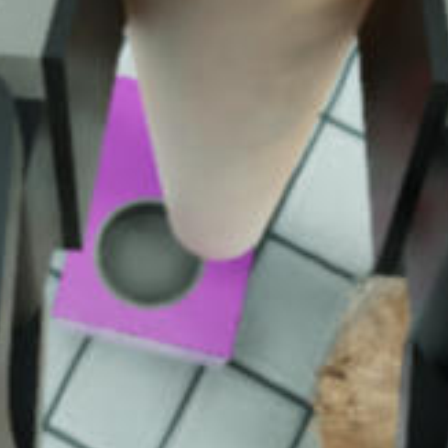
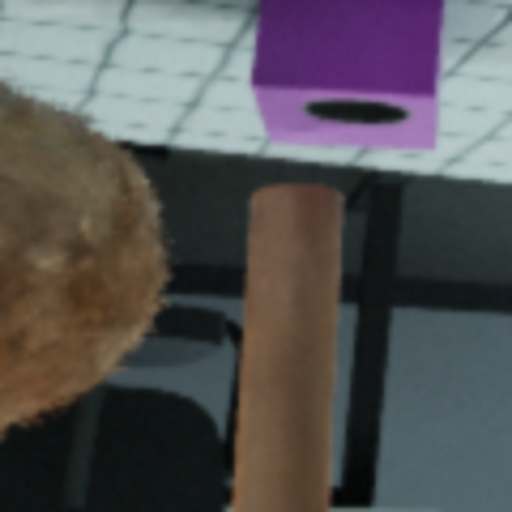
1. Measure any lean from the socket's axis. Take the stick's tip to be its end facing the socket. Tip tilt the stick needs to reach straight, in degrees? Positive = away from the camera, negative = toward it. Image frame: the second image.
-6°

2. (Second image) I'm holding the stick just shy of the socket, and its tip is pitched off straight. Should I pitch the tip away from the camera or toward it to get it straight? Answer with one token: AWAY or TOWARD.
TOWARD

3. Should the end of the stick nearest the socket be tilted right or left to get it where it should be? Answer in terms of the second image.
right

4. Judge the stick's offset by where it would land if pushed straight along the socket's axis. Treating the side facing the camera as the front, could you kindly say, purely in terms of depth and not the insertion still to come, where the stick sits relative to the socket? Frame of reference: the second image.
Behind it

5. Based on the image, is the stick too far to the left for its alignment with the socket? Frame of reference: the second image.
Yes

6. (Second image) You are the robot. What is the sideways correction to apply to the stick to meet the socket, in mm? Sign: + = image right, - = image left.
+15 mm

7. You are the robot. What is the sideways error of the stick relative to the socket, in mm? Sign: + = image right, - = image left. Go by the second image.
-15 mm
